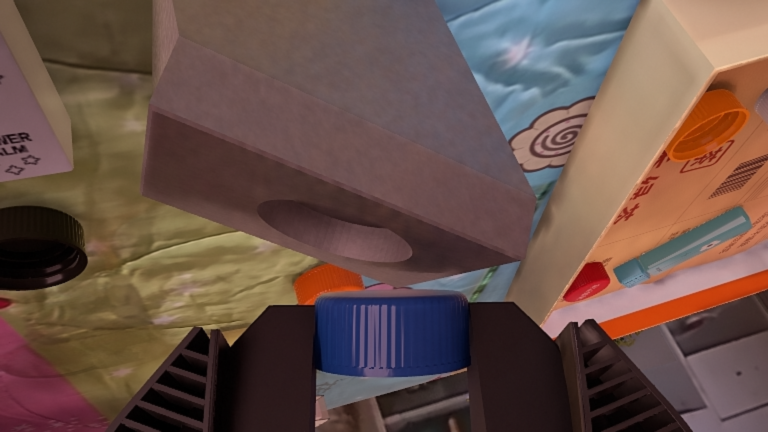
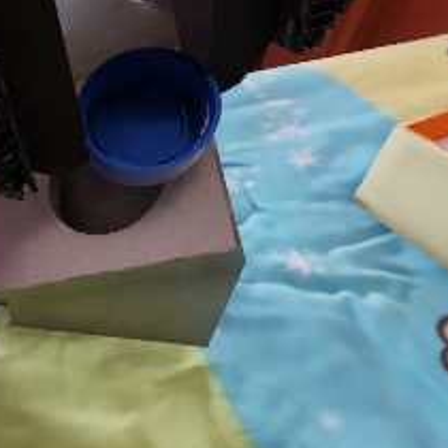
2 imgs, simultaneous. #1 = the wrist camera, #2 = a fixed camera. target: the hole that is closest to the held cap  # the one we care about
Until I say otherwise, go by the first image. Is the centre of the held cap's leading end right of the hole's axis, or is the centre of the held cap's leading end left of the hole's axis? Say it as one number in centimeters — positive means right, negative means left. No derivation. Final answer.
1.46
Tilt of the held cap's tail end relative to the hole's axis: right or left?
Right
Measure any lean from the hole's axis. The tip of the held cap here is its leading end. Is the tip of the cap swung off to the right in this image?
No.
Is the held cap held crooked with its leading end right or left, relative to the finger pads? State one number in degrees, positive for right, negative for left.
0
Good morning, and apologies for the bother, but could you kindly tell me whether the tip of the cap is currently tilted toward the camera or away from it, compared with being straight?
Toward
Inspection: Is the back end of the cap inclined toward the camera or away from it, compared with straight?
The back end is inclined 14° away from the camera.
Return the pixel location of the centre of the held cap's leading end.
[390, 292]
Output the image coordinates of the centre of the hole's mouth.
[334, 233]
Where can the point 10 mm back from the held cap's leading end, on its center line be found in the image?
[391, 342]
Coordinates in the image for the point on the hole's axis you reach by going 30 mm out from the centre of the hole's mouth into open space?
[291, 376]
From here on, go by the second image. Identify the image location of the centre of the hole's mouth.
[102, 179]
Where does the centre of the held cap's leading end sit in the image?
[138, 132]
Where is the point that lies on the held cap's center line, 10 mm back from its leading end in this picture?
[143, 115]
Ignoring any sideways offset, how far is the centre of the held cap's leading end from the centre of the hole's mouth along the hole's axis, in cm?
0.90 cm
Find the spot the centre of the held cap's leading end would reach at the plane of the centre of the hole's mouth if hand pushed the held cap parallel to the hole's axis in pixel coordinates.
[148, 147]
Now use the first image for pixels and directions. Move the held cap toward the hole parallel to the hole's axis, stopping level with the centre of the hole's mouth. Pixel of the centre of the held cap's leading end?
[401, 251]
